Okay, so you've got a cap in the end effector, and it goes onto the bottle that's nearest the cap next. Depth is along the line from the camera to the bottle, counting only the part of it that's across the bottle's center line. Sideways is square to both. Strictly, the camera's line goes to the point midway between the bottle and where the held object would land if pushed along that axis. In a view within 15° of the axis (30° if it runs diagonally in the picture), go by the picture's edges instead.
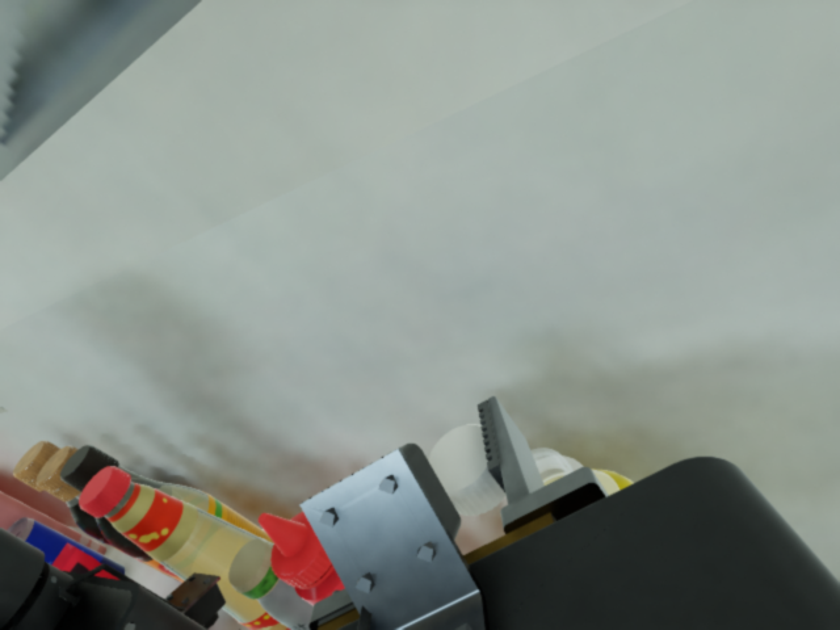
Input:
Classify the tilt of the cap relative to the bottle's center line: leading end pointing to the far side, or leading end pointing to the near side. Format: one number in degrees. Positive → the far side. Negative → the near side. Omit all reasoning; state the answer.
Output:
-1

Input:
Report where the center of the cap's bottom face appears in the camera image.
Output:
(479,478)

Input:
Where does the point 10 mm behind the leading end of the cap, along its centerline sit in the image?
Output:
(466,464)

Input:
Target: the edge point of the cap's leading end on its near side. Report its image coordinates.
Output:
(500,504)

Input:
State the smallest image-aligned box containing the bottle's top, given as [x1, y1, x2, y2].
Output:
[507, 447, 567, 506]

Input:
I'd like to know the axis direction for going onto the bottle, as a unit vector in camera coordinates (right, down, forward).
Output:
[0.53, 0.66, 0.53]

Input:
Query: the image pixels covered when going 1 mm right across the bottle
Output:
2.5

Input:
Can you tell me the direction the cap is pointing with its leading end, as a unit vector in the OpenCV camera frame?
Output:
[0.54, 0.66, 0.52]

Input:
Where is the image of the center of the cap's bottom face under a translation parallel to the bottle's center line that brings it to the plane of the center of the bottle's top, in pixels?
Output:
(504,504)

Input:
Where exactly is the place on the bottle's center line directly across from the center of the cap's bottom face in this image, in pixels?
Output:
(514,448)
